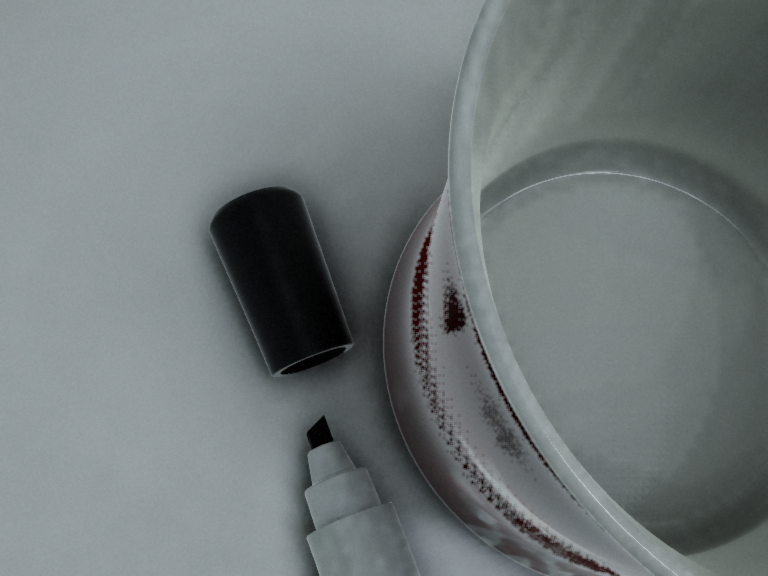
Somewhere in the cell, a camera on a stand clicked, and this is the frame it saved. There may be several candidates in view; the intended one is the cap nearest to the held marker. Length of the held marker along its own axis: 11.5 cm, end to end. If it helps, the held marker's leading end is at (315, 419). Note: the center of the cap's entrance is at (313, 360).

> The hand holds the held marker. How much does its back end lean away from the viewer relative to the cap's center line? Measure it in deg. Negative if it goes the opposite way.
-8
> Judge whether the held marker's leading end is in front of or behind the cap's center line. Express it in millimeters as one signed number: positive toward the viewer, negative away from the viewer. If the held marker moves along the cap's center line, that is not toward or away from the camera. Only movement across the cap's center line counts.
-1.7
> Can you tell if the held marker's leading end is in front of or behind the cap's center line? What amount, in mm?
1.7 mm behind
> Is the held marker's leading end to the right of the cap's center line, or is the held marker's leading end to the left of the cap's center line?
left
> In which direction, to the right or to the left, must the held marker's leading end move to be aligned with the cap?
right
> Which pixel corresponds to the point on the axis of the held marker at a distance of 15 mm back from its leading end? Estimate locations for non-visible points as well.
(343, 495)
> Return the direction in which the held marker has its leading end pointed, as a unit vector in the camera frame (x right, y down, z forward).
[-0.37, -0.87, 0.33]
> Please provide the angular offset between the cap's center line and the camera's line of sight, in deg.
81
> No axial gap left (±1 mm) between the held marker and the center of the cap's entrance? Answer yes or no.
no
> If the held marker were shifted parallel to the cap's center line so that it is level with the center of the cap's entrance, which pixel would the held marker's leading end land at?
(297, 367)
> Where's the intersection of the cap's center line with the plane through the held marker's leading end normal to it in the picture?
(332, 411)
